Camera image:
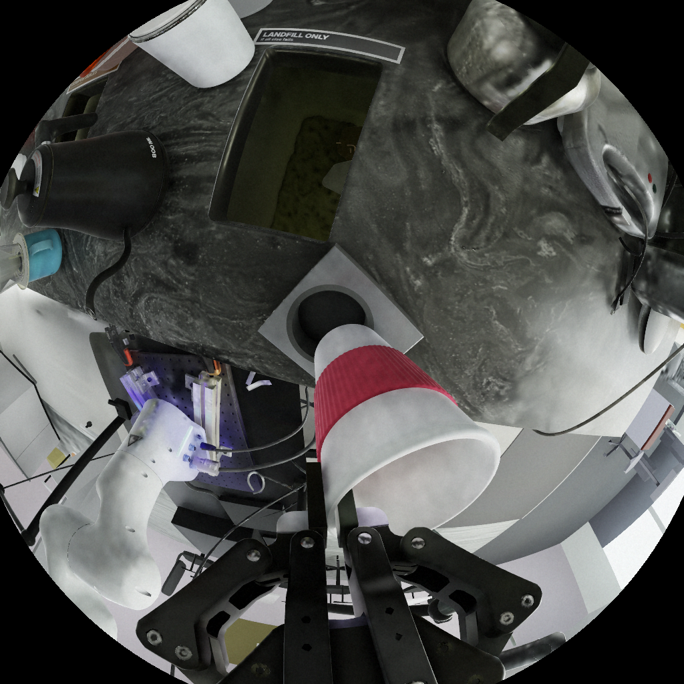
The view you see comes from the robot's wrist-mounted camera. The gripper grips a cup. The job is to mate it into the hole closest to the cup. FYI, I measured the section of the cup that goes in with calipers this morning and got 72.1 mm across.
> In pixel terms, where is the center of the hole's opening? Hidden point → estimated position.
(329, 327)
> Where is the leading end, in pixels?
(350, 357)
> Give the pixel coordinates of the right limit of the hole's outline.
(367, 329)
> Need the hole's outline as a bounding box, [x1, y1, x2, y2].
[292, 290, 368, 361]
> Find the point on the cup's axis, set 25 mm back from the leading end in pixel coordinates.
(356, 369)
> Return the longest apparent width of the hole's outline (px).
76
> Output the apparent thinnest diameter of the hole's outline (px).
70
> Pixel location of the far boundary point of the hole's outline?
(328, 361)
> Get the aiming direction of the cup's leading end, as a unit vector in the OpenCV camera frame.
[-0.18, -0.37, 0.91]
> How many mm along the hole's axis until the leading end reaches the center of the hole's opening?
Can't tell exactly at this size: probably 1 to 27 mm. A closer look would settle it.
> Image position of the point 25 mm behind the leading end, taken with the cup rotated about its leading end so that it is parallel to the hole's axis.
(350, 371)
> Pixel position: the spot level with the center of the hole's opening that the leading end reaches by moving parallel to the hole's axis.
(349, 352)
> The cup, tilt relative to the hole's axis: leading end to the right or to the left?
Left
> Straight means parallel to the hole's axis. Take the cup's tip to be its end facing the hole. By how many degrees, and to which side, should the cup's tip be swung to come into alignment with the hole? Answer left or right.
11 degrees, right
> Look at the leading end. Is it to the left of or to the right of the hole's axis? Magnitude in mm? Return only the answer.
20.4 mm right
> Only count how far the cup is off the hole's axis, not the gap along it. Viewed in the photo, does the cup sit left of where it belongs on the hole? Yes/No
No
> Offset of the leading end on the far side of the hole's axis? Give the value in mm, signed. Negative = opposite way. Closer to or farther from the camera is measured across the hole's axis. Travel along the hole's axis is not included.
24.9
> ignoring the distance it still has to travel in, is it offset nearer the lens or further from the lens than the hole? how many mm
further from the lens, 24.9 mm
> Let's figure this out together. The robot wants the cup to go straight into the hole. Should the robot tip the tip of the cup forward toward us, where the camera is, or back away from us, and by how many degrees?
Forward toward us, 3 degrees.
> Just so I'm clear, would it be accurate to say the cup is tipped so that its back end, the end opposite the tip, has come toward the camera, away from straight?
Yes
